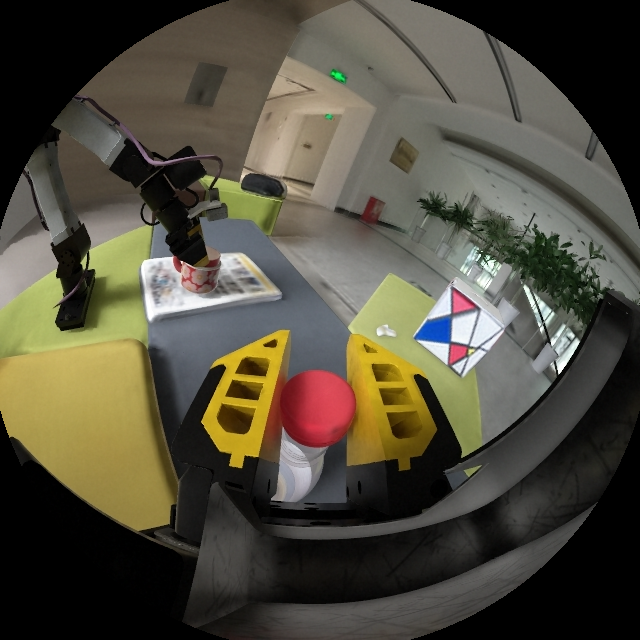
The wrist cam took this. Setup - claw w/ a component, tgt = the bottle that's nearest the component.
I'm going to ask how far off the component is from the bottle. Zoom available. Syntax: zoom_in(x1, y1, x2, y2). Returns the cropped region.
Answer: zoom_in(240, 360, 380, 500)
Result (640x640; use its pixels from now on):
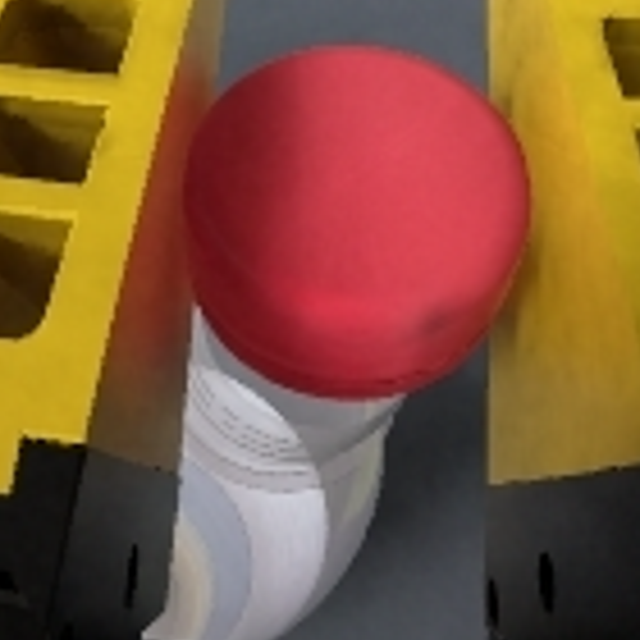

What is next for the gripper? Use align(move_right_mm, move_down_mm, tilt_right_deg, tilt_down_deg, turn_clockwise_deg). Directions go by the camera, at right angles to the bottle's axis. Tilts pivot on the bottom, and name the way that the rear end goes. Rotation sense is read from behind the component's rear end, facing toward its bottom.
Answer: align(2.7, -2.2, 15, 1, 0)

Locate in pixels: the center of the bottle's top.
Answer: (307, 331)

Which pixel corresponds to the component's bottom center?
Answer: (347, 259)

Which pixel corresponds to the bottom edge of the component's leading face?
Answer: (346, 403)

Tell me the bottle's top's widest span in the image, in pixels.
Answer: 239

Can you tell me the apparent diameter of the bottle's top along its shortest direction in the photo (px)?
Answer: 203

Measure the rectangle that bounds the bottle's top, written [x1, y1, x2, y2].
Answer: [188, 229, 418, 441]

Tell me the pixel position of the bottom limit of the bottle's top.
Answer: (303, 442)

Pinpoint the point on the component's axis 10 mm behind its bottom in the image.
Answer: (355, 207)

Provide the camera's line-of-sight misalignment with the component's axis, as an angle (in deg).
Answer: 30

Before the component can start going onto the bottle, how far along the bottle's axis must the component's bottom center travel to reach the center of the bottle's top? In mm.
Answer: 22.8 mm

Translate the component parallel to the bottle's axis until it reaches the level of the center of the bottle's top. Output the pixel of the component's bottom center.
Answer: (283, 344)
